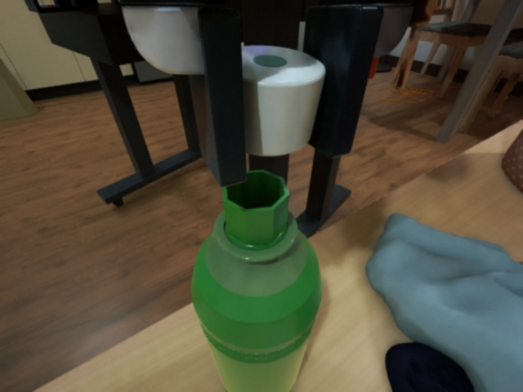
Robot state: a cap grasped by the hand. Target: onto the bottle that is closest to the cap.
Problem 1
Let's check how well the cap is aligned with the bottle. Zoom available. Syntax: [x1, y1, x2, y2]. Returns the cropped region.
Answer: [200, 40, 410, 250]
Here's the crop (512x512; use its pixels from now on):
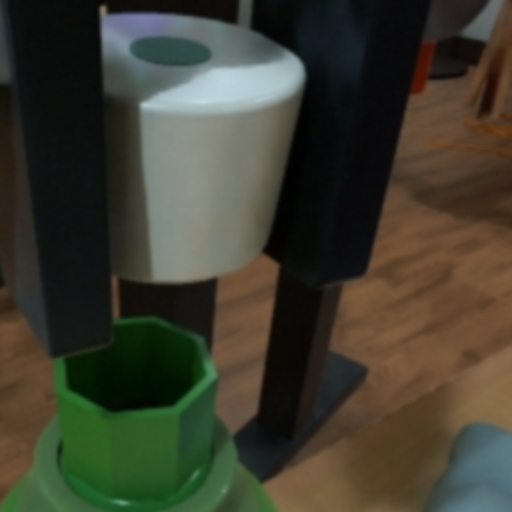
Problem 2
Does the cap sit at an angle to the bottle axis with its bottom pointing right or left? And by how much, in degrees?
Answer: Left, 4°
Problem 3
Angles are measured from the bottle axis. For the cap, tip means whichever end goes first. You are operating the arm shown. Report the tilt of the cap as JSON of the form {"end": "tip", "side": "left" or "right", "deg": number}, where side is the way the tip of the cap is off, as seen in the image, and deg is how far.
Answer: {"end": "tip", "side": "left", "deg": 4}
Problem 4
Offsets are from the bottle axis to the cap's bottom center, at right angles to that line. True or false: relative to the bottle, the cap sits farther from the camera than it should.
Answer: True
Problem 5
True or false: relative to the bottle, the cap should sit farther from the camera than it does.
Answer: False
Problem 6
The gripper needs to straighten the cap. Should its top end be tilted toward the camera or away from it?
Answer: away
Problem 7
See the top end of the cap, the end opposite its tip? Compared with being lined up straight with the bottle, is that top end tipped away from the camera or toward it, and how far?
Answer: Toward the camera, 5 degrees.
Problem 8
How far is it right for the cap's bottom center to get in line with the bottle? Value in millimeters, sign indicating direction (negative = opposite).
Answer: -3.4
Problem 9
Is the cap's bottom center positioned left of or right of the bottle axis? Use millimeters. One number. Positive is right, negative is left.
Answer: 3.4
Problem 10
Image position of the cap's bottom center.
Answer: [156, 218]
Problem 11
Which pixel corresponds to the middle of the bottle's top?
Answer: [133, 363]
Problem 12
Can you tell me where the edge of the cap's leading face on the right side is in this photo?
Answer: [268, 224]
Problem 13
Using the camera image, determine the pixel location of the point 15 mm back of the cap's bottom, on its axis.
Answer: [166, 103]
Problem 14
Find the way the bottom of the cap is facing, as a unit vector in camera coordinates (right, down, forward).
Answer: [-0.06, 0.70, 0.71]
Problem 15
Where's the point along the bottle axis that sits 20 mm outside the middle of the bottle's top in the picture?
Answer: [130, 237]
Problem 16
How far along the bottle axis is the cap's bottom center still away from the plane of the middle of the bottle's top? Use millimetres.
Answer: 19.5 mm
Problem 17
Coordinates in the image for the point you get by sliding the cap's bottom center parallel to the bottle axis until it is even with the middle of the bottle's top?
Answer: [156, 336]
